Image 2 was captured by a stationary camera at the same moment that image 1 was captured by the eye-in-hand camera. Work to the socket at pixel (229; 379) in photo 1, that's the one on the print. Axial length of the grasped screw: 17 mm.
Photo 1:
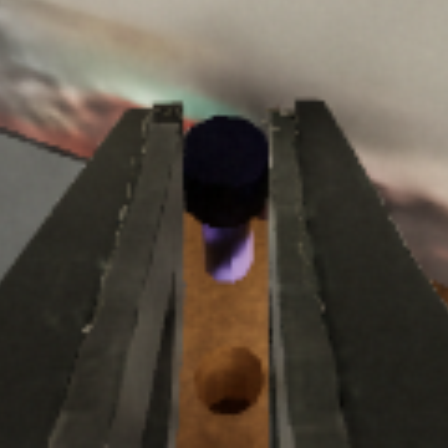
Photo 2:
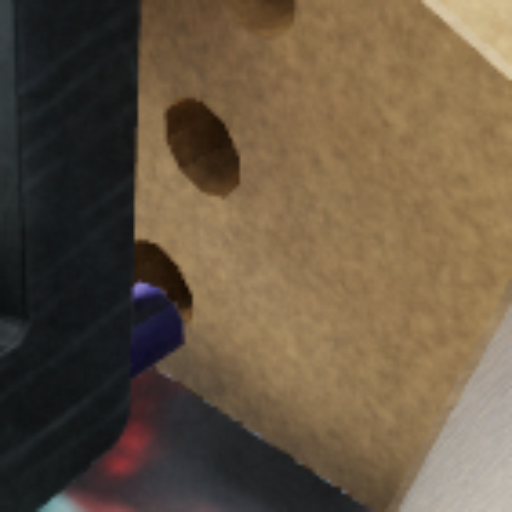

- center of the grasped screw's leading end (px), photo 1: (227, 262)
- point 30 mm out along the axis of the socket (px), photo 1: (222, 184)
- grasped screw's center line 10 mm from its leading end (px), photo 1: (225, 198)
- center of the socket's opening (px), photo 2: (201, 147)
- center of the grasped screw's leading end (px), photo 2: (163, 313)
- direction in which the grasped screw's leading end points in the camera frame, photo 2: [0.79, -0.50, 0.35]
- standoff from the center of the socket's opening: 7 mm
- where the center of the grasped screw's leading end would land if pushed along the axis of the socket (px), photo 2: (242, 264)
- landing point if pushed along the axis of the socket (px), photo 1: (228, 301)

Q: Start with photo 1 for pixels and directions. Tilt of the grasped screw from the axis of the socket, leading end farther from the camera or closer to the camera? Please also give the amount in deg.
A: 1° closer

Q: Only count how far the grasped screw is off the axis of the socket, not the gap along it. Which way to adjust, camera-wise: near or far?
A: Near.

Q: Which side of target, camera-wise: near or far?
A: Far.

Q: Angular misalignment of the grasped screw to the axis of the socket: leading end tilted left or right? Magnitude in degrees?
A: 0°
